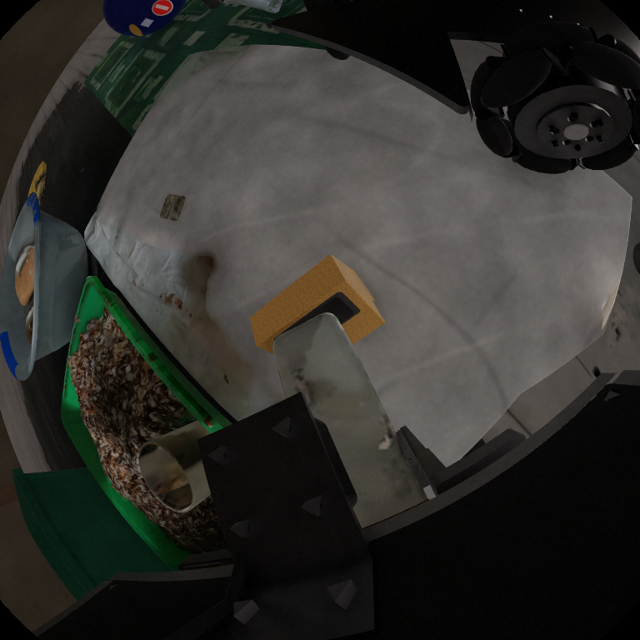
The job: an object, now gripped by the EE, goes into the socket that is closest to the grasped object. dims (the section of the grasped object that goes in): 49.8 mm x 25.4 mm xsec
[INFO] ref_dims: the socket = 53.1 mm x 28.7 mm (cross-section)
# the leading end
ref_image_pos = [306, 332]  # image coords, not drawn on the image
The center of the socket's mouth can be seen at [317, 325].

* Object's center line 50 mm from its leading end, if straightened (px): [329, 392]

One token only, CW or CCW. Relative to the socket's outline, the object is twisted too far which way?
CW

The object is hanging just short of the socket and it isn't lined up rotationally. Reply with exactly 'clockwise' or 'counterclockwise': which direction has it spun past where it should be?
clockwise
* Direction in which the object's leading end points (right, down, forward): [-0.33, -0.72, 0.62]
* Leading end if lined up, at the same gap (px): [318, 329]
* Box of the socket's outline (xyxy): [277, 295, 355, 350]
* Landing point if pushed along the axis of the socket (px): [304, 328]
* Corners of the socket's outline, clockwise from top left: [277, 338], [336, 295], [355, 312], [301, 350]

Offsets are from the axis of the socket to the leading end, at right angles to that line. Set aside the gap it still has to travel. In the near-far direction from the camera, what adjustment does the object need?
Move it farther from the camera.

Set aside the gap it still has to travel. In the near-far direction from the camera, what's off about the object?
It's too near the camera.
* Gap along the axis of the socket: 3.8 mm
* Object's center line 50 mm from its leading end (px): [330, 391]
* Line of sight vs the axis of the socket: 53.1°

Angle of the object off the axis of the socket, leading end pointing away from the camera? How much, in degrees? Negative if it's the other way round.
0.5
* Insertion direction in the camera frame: [-0.31, -0.73, 0.61]
